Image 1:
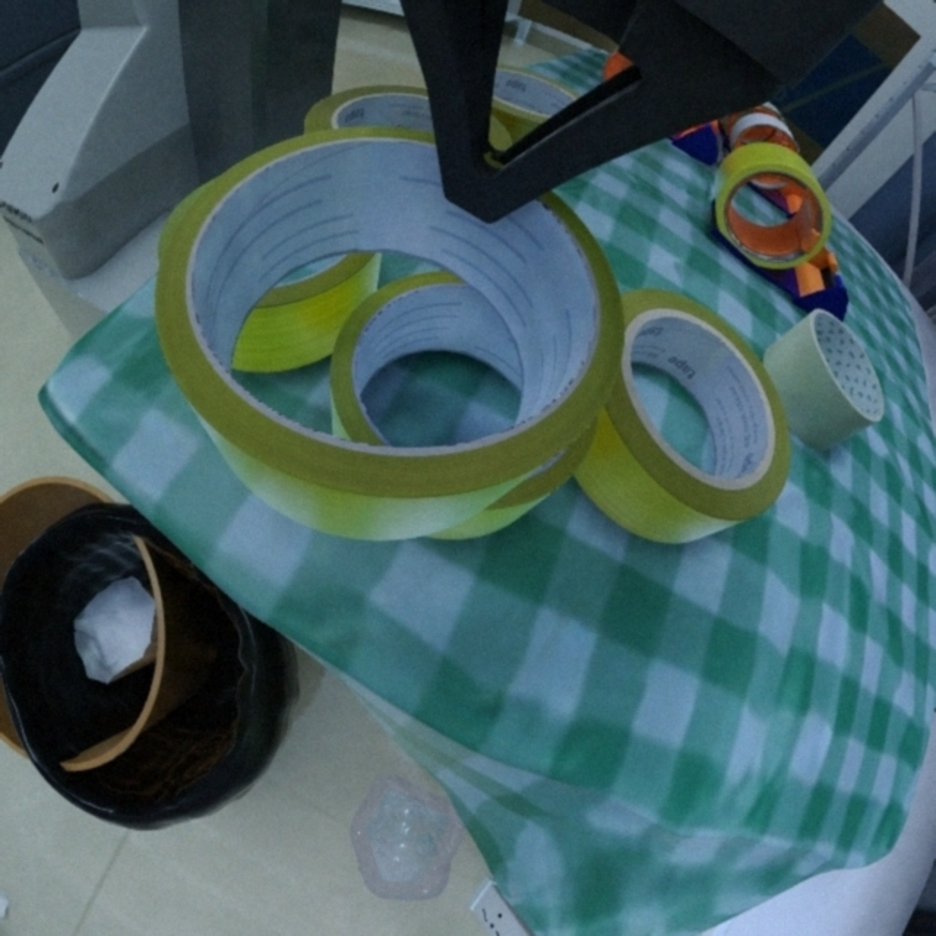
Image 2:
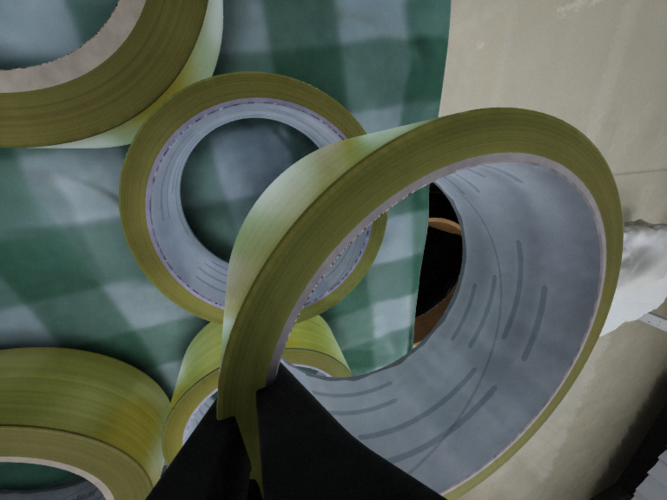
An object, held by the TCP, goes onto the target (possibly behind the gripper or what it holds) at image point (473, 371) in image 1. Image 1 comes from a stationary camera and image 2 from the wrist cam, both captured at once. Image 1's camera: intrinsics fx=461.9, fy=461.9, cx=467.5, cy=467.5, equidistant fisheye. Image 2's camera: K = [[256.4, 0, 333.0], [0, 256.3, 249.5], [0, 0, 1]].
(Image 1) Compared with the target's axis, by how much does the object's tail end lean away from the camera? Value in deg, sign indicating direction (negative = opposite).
-2.6

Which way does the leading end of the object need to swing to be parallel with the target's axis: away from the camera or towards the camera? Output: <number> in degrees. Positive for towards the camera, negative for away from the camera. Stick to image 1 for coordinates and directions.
2.6

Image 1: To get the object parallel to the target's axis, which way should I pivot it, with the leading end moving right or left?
Right

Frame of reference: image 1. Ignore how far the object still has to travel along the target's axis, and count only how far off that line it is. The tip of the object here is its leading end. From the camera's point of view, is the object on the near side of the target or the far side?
The near side.

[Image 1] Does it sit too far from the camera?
No.
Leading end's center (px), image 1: (380, 361)
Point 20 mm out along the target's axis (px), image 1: (491, 334)
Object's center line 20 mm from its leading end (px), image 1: (389, 315)
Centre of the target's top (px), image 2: (275, 222)
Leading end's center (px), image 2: (372, 282)
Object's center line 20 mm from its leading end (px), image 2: (407, 313)
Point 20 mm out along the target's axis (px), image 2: (282, 240)
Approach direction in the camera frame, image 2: [-0.31, -0.35, 0.88]
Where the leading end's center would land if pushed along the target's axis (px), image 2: (349, 258)
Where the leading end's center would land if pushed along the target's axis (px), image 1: (374, 401)
